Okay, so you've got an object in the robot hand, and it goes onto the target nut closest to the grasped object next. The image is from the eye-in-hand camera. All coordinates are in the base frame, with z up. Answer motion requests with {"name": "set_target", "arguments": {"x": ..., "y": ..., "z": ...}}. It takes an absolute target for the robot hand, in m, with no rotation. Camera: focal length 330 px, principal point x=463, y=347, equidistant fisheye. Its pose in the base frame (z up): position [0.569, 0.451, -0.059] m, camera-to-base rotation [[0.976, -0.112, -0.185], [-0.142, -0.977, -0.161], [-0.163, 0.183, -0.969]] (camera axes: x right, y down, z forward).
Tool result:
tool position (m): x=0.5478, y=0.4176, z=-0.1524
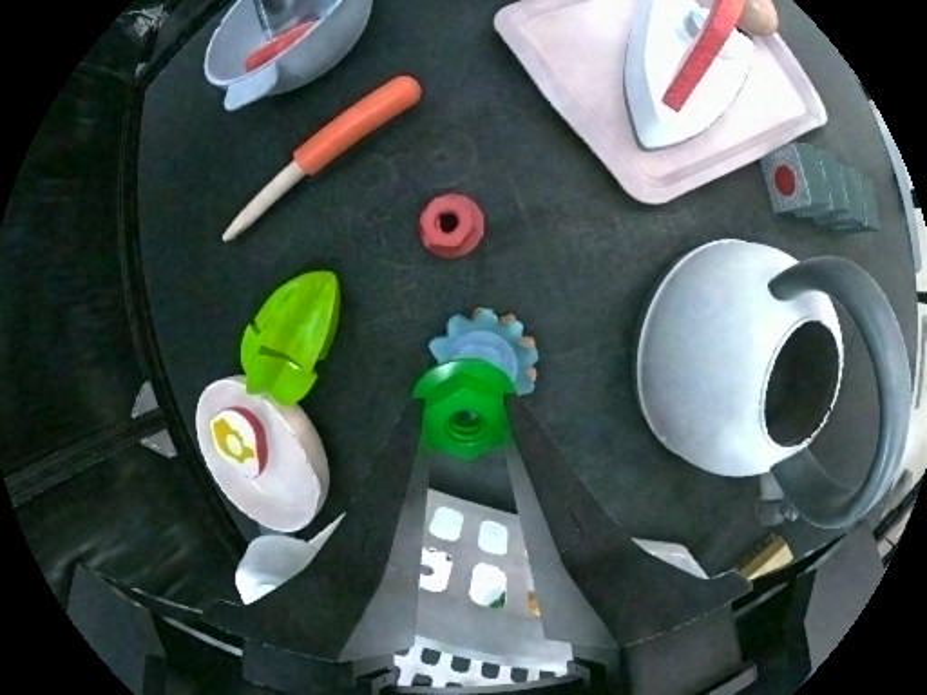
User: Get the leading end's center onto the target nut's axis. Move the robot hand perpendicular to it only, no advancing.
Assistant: {"name": "set_target", "arguments": {"x": 0.5476, "y": 0.4181, "z": -0.1524}}

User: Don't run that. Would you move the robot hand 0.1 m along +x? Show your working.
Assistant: Now at x=0.5478, y=0.4176, z=-0.1524
Move by x=0.1000, y=0.0000, z=0.0000
x: 0.5478 + 0.1000 = 0.6478
y: 0.4176 + 0.0000 = 0.4176
z: -0.1524 + 0.0000 = -0.1524
Answer: {"name": "set_target", "arguments": {"x": 0.6478, "y": 0.4176, "z": -0.1524}}
